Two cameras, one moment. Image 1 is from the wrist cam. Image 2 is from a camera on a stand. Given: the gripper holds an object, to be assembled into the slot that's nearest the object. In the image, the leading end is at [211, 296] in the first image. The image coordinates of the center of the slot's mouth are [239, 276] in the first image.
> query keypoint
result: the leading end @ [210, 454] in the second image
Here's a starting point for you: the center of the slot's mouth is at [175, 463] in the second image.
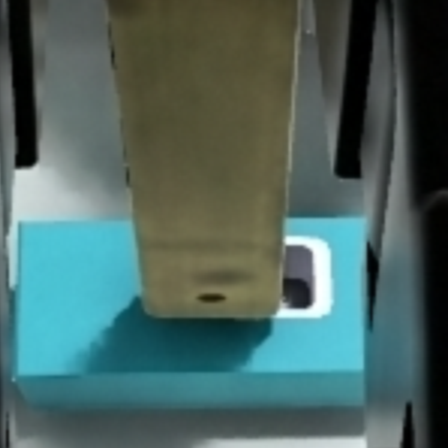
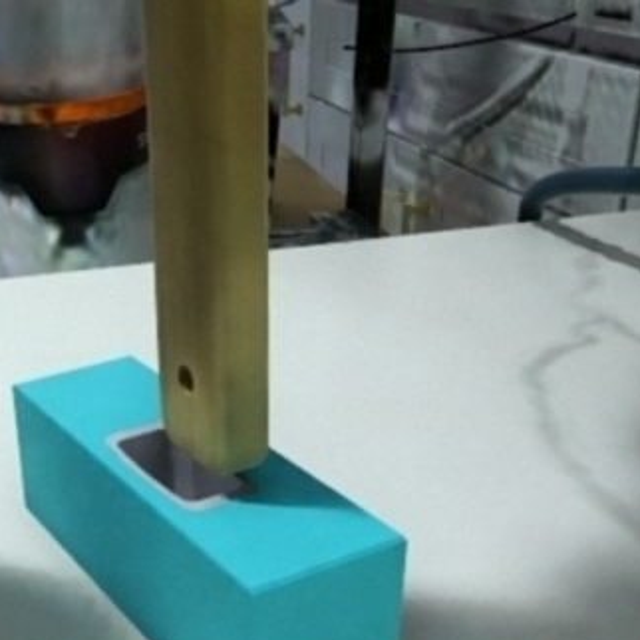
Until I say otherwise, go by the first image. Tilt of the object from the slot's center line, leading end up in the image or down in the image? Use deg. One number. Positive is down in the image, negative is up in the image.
1
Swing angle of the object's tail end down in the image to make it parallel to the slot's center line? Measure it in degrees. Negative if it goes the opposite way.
1
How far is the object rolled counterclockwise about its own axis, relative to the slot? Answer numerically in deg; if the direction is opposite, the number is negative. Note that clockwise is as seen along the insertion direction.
-1
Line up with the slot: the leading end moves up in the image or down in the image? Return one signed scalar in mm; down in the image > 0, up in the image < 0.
-4.1
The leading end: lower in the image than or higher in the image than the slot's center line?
Lower
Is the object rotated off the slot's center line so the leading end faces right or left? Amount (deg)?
Left, 1 degree
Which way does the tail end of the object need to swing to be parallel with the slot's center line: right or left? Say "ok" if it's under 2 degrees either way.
ok
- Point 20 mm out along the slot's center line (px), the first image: [238, 243]
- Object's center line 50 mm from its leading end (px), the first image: [210, 203]
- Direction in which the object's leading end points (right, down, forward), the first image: [0.00, 0.38, 0.93]
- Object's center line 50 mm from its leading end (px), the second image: [200, 139]
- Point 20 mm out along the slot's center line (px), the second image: [172, 351]
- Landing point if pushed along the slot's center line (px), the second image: [211, 467]
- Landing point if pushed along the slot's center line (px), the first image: [212, 300]
